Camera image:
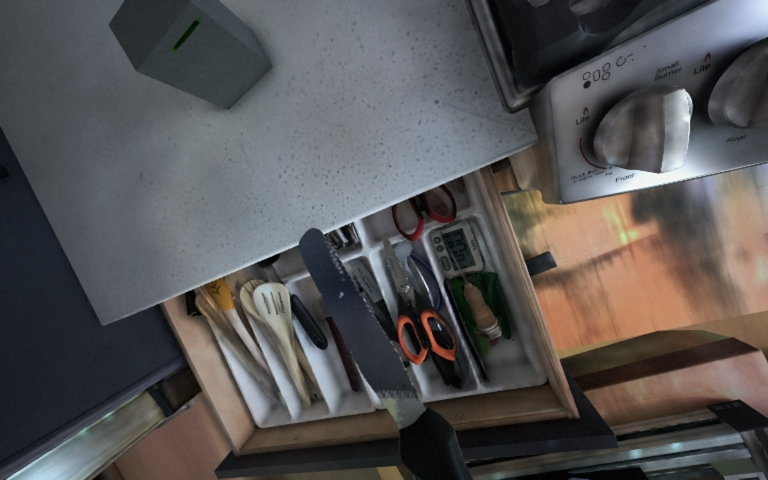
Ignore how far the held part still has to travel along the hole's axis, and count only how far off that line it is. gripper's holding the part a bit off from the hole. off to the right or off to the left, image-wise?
to the right
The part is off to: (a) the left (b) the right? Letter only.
b
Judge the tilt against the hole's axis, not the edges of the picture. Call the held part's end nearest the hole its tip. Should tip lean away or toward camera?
toward
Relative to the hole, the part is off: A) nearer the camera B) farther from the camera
B
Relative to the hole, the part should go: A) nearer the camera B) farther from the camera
A
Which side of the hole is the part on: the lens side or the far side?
the far side
